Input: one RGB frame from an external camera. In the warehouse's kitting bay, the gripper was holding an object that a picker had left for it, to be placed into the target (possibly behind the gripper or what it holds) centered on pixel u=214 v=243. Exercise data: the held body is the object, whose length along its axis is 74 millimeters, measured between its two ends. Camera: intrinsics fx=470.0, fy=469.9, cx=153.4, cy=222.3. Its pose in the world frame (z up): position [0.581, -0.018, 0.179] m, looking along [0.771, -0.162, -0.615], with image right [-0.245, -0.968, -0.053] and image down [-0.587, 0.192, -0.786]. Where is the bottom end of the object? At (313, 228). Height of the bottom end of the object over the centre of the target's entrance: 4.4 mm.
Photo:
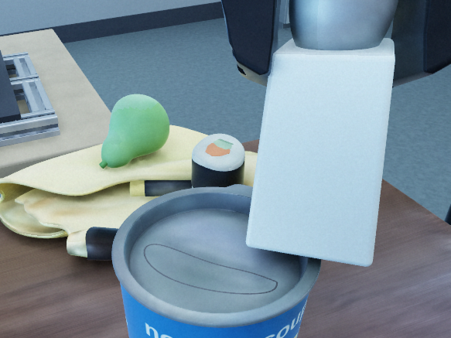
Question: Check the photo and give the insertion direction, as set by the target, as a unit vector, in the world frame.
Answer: [0.00, 0.00, -1.00]
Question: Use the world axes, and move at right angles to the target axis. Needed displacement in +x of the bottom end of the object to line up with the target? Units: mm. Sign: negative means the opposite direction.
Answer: 7.7
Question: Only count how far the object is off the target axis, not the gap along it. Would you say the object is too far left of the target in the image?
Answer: No
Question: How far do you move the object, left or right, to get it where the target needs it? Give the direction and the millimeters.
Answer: 30.1 mm left
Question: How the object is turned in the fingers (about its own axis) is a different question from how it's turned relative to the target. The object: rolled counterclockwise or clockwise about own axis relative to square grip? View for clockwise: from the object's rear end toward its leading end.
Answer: clockwise
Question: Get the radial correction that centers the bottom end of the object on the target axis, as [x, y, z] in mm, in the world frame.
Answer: [7.7, 30.1, 0.0]
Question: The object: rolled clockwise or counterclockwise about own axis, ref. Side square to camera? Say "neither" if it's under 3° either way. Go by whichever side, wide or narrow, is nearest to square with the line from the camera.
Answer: clockwise
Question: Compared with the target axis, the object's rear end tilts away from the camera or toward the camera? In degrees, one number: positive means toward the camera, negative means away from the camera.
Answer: -10
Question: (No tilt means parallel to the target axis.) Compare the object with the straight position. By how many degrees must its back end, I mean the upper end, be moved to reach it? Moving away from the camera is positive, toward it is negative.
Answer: -10°
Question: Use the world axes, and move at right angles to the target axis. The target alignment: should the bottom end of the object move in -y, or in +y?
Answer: +y
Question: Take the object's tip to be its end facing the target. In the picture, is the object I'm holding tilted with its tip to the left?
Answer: No
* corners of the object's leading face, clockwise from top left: (269, 198), (374, 211), (371, 269), (244, 248)
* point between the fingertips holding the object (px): (333, 93)
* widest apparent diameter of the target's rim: 183 px
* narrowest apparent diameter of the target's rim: 120 px
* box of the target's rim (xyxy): [124, 192, 307, 312]
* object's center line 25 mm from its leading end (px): (322, 153)
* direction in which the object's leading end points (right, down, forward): [0.05, 0.88, 0.47]
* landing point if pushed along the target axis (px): (310, 239)
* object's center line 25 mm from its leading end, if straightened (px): (326, 160)
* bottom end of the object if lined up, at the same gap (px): (214, 232)
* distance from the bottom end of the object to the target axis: 31.0 mm
